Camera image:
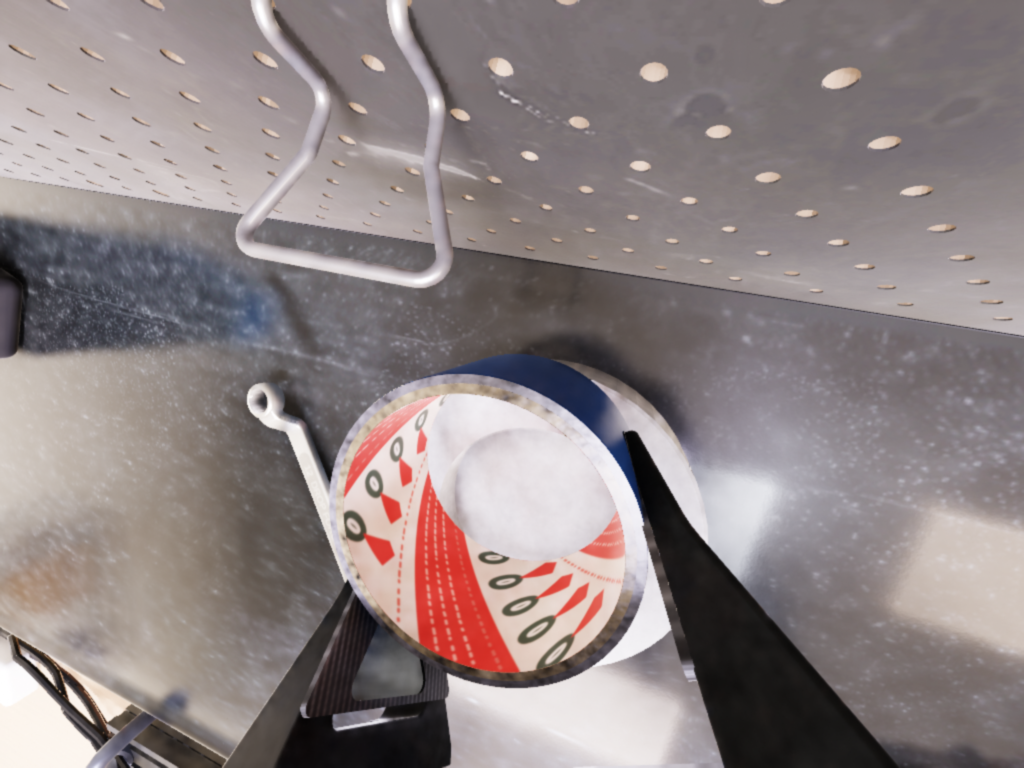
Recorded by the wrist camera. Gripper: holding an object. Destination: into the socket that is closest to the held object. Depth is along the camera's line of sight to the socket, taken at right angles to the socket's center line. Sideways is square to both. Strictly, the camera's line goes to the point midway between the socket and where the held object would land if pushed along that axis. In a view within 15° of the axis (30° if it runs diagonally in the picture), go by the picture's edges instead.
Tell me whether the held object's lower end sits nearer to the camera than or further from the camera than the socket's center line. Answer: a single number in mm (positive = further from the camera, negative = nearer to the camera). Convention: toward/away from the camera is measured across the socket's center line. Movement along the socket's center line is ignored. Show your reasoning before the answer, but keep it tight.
Leading end at [518, 467], socket at [531, 526]
Gap along the axis ≈ 13.8 mm
Pushed straight in, it lands at [527, 454]
Its miss has a component of 60.2 px nearer to the camera
Scale that way ≈ 2.21 px/mm
Offset = 60.2 / 2.21 = 27.2 mm
=> -27.2
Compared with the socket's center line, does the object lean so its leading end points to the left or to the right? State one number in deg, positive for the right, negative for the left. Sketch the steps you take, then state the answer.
Leading end at [518, 467]
30 mm back along its center line: [493, 506]
If it were straight, that would be at [492, 506]
The difference has a component of 0.6 px to the right
At about 3.44 px/mm, that's 0.6 / 3.44 = 0.2 mm
Its rear end leans asin(0.2 / 30) = 0° that way
=> 0
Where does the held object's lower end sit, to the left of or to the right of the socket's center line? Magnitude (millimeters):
Left, 14.8 mm
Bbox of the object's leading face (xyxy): [416, 353, 639, 572]
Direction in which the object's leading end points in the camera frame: [0.27, -0.17, 0.95]
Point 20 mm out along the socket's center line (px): [518, 555]
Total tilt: 1°
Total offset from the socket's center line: 31.0 mm
